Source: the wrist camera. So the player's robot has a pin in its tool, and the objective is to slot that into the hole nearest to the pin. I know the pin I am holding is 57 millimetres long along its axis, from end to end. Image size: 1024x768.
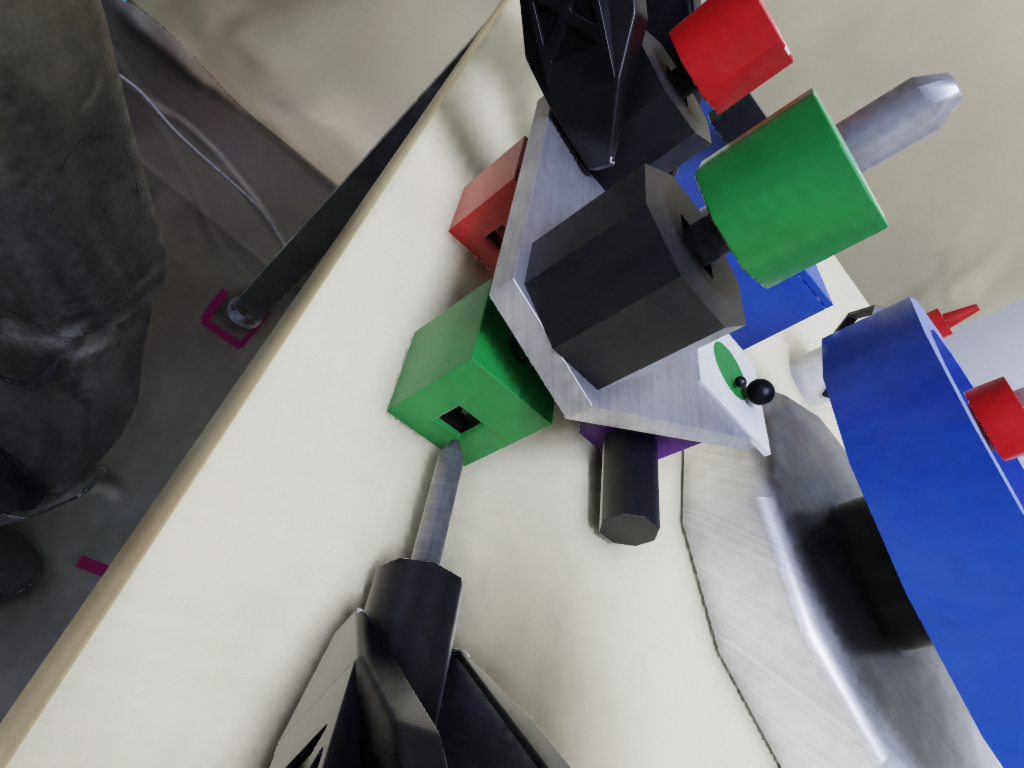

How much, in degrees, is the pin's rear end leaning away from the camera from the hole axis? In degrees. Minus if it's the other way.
0.4
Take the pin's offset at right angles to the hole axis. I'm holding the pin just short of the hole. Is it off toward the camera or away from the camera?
It's off away from the camera.
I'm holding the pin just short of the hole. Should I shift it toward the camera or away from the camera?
I should shift it toward the camera.
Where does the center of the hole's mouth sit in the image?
(459, 422)
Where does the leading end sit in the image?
(455, 441)
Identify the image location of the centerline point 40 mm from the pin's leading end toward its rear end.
(405, 643)
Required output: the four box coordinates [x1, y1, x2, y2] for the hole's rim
[437, 407, 481, 436]
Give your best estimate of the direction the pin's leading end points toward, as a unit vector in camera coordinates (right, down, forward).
[0.13, -0.72, 0.68]
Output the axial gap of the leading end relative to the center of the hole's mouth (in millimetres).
2.7 mm
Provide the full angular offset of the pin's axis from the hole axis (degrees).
0.6 degrees
